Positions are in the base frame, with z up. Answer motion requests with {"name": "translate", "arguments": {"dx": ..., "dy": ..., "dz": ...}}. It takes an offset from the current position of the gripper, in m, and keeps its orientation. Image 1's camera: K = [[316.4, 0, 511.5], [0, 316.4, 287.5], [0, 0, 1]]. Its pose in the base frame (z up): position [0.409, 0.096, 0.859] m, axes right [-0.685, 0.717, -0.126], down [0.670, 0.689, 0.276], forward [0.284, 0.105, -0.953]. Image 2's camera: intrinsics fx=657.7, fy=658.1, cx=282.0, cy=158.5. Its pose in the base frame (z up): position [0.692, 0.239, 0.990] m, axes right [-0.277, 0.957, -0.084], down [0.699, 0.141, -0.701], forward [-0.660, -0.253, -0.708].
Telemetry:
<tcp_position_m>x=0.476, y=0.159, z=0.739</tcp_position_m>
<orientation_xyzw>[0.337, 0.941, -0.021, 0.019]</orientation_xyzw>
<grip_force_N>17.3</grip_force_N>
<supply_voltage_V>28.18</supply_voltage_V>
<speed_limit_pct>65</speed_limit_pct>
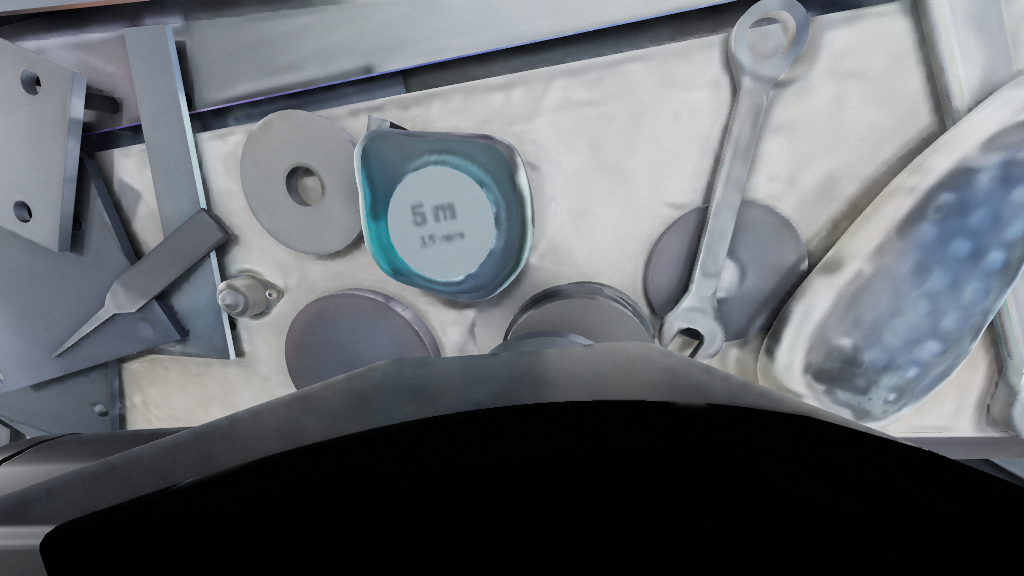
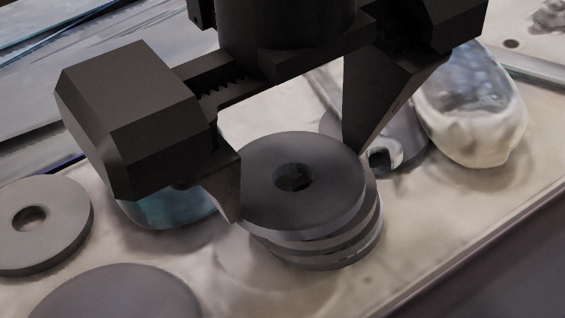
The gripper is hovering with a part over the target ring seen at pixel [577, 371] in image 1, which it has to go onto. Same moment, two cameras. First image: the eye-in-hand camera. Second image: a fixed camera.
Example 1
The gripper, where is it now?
x=0.476, y=0.159, z=0.739
